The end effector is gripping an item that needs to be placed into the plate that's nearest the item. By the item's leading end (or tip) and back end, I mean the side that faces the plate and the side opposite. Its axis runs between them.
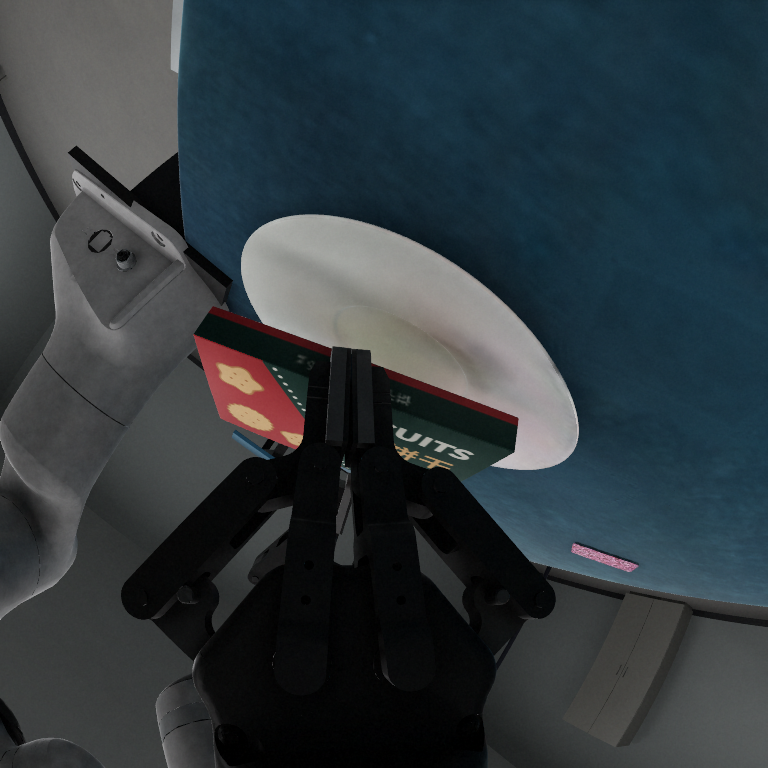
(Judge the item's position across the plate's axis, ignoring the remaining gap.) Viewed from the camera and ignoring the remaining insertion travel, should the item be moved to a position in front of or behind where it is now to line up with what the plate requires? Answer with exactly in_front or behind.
behind
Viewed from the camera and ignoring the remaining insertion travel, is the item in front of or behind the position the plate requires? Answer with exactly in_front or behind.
in_front
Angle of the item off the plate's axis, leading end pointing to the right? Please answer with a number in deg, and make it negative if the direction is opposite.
-11
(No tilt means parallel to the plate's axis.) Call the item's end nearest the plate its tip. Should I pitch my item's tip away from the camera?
No.
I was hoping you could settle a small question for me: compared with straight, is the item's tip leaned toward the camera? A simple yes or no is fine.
No
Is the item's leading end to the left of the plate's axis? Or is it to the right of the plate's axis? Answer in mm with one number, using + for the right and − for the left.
-11.9
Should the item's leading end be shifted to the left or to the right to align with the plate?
Right
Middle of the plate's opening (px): [392, 375]
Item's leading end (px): [346, 405]
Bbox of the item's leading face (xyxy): [209, 299, 518, 475]
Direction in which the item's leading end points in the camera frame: [0.28, -0.81, 0.52]
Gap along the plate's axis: 33.6 mm
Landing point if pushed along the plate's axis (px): [379, 355]
